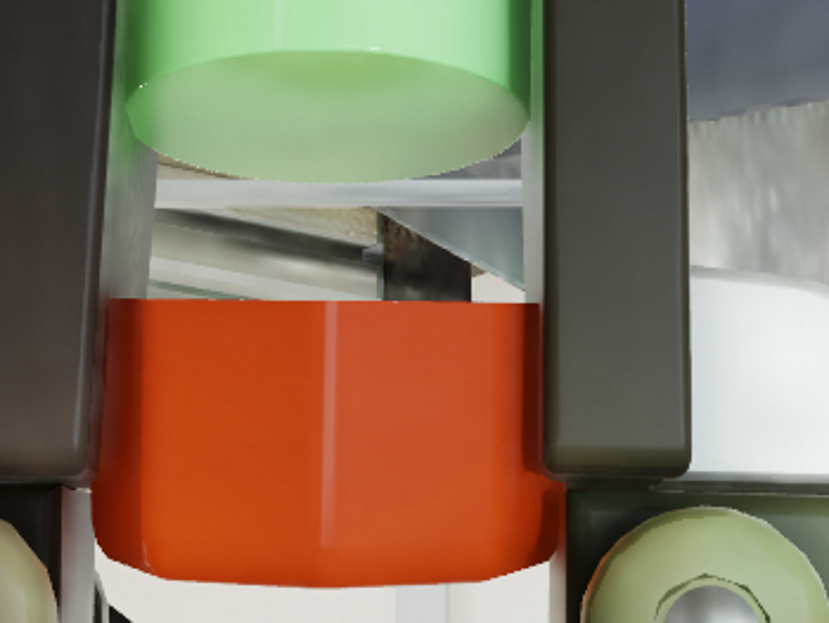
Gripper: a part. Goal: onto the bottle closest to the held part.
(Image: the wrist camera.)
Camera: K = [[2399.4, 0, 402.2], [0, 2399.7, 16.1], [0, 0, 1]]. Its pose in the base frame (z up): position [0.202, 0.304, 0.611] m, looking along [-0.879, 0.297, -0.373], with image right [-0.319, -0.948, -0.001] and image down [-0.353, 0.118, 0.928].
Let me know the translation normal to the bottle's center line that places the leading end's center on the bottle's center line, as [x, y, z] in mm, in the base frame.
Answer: [0.3, 0.3, 0.0]
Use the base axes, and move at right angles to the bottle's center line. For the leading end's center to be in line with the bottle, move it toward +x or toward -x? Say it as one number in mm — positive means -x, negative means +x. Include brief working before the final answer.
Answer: Move to the right ≈ -0.4 mm, along [-0.35, -0.94, 0.00]
Move further from the camera ≈ -0.2 mm, along [-0.94, 0.35, 0.00]
x: -0.4 × -0.35 + -0.2 × -0.94 = 0.3 mm
Answer: -0.3
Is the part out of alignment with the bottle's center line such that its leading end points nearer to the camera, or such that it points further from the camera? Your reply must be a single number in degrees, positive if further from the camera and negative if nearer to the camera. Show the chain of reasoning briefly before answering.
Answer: If it were straight, the part would be seen about 75° from end-on
It's seen about 90° from end-on
Its rear end leans 90 - 75 = 15° further from the camera, so its leading end points nearer to the camera
Answer: -15
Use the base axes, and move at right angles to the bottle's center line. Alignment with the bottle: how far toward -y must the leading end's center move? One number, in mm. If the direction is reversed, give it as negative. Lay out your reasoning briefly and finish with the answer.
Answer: Move to the right ≈ -0.4 mm, along [-0.35, -0.94, 0.00]
Move further from the camera ≈ -0.2 mm, along [-0.94, 0.35, 0.00]
y: -0.4 × -0.94 + -0.2 × 0.35 = 0.3 mm
Answer: -0.3
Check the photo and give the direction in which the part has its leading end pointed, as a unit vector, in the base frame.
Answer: [0.24, -0.09, -0.97]
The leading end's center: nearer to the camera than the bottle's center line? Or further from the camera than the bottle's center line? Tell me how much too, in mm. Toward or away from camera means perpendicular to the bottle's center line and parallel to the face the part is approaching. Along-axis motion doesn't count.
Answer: further, 0.2 mm
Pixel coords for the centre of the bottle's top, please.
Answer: (325, 123)
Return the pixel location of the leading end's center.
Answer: (330, 299)
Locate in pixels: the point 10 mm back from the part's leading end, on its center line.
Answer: (328, 494)
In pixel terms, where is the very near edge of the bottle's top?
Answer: (326, 49)
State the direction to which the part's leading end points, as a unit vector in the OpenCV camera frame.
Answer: [0.01, -0.99, 0.12]
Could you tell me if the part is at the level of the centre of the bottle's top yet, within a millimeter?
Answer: no
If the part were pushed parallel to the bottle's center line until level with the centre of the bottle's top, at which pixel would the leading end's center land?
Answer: (332, 124)
